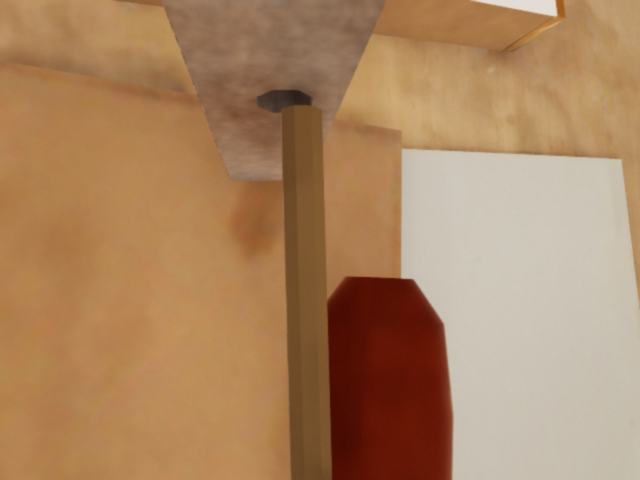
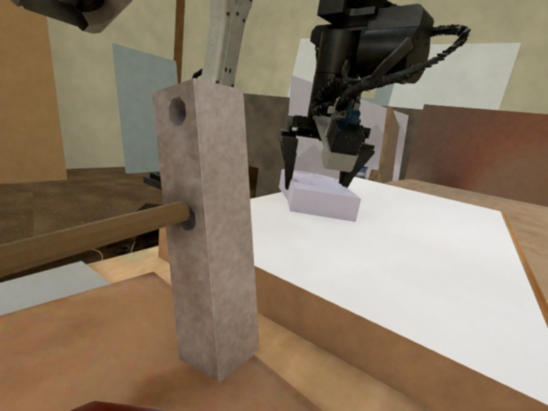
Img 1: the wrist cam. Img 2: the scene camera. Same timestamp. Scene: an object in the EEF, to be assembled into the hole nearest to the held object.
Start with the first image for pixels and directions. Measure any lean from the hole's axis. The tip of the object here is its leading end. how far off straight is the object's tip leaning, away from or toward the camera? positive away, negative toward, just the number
-5°
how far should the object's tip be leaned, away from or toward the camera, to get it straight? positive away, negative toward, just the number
+5°
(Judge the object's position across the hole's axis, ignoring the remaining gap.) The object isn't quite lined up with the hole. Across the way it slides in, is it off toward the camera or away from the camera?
toward
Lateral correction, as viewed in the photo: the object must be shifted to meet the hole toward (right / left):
Left
